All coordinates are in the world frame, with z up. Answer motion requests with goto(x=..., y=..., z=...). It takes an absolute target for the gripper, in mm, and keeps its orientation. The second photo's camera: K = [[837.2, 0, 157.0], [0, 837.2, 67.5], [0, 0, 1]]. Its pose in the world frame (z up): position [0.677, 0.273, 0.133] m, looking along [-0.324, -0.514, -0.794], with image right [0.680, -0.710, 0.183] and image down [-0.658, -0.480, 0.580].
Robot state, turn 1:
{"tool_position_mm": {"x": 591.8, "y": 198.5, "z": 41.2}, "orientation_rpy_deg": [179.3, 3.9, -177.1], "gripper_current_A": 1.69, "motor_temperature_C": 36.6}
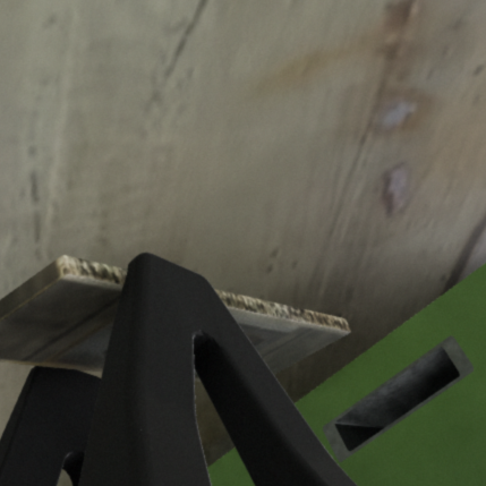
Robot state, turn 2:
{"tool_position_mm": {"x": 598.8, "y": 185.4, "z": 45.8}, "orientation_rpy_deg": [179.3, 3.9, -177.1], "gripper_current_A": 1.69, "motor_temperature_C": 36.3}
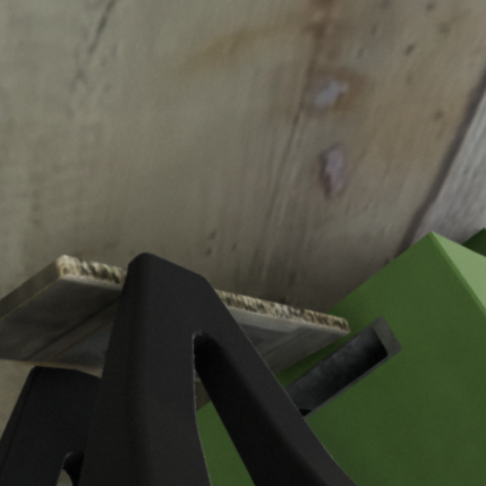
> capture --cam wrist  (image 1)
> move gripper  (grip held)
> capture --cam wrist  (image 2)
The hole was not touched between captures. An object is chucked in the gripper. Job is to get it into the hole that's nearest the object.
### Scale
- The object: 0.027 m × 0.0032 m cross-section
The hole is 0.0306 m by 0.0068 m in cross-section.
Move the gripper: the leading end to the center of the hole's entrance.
goto(x=599.6, y=179.8, z=51.1)
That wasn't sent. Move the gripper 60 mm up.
goto(x=598.8, y=185.4, z=105.8)
